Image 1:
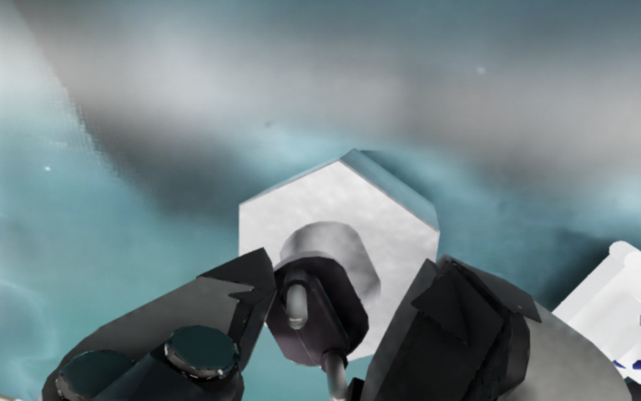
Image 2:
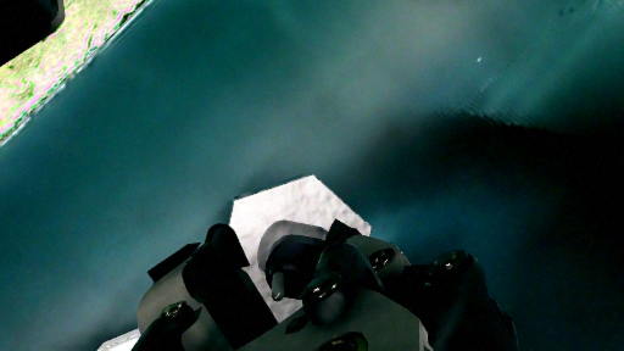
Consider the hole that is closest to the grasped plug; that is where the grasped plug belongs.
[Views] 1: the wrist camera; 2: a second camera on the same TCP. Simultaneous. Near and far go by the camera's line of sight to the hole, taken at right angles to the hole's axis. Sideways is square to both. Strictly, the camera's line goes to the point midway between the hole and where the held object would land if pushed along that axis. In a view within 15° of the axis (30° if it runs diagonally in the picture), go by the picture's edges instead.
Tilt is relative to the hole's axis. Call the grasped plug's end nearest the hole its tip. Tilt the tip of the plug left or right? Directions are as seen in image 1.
Right
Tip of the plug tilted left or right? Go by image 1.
Left
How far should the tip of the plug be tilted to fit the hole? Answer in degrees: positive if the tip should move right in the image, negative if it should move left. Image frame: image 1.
+13°
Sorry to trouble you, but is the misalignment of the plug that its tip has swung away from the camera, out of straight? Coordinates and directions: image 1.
Yes
